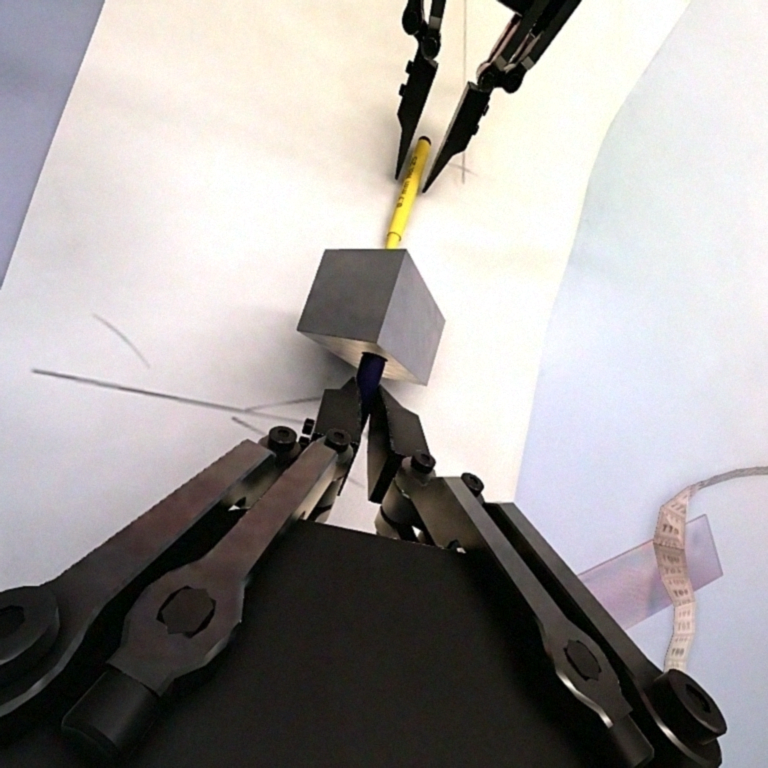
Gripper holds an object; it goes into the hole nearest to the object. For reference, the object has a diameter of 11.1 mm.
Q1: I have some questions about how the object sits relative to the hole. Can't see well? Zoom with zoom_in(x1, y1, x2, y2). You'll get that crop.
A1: zoom_in(310, 320, 410, 420)
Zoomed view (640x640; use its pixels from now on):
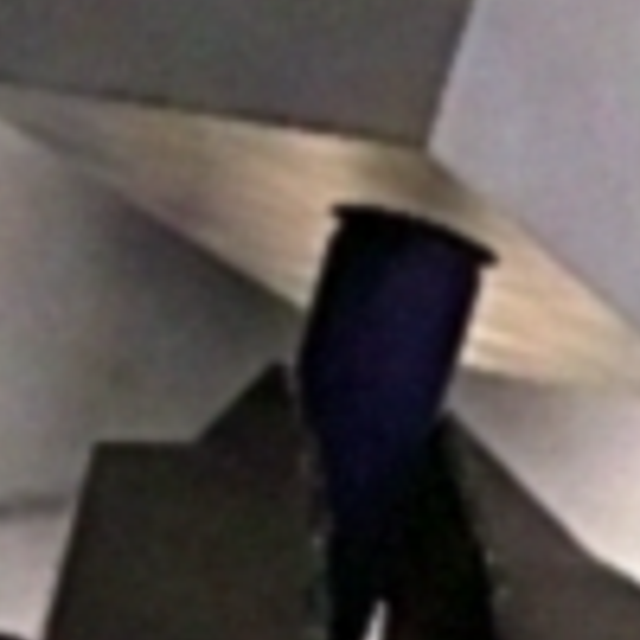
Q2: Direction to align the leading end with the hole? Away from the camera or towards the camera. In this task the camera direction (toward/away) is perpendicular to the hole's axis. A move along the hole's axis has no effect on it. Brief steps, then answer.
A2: Leading end at [410, 245], hole at [413, 236]
Gap along the axis ≈ 2.4 mm
Pushed straight in, it lands at [420, 213]
Its miss has a component of 23.4 px towards the camera
Scale that way ≈ 3.07 px/mm
Offset = 23.4 / 3.07 = 7.6 mm
Answer: away
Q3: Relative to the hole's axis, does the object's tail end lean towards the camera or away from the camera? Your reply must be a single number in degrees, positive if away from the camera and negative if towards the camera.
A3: 0
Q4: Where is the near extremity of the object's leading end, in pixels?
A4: [415, 228]
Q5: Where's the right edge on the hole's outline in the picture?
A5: [498, 263]
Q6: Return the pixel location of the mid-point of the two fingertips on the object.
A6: [346, 407]
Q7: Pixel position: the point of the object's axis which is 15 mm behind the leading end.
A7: [348, 450]
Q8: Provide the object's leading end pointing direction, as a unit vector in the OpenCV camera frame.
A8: [0.28, -0.95, 0.13]
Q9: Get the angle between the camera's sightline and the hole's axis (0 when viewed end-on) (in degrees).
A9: 78°
